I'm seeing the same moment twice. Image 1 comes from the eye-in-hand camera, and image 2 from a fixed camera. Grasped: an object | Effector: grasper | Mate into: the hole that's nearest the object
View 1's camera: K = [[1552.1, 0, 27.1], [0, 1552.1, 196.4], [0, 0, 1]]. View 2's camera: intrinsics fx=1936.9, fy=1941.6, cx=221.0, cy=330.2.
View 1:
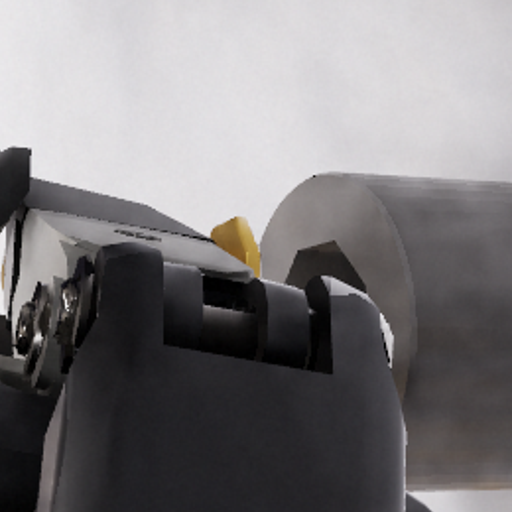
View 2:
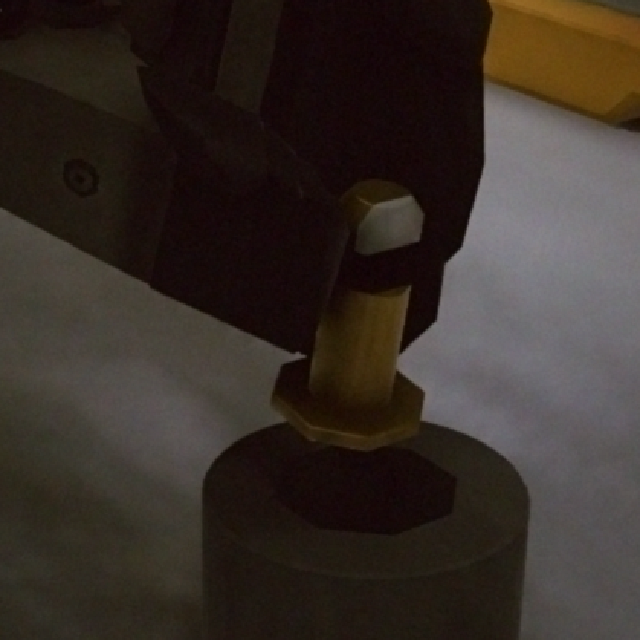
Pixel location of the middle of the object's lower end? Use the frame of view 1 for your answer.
(235, 292)

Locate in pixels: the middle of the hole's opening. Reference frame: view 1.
(320, 331)

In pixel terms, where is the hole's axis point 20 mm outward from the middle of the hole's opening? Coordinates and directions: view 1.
(180, 328)

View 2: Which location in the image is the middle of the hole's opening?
(365, 487)

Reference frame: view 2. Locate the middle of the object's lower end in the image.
(346, 407)

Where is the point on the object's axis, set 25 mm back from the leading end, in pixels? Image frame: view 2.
(377, 227)

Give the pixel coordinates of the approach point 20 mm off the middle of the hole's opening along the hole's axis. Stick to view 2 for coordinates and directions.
(371, 343)

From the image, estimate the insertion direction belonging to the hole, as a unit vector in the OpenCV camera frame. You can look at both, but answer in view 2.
[0.00, 0.91, 0.42]

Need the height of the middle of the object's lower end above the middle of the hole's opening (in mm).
13.3 mm

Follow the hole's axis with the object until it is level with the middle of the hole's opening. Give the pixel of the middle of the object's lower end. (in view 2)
(343, 502)

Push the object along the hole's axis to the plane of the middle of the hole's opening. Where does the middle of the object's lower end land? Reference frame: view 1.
(327, 295)

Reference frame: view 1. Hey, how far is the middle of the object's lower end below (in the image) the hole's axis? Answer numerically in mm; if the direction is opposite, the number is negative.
-4.6

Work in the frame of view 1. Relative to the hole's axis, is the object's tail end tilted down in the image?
No

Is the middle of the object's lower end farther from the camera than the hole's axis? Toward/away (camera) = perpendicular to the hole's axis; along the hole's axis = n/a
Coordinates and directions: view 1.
No

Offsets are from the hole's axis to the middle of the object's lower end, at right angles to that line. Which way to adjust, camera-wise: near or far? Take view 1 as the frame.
Far.

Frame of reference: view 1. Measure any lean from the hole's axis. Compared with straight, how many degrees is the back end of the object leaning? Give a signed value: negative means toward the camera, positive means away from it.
+7.6°

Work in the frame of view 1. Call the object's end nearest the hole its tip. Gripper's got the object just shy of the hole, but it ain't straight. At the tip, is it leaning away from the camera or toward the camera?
Toward
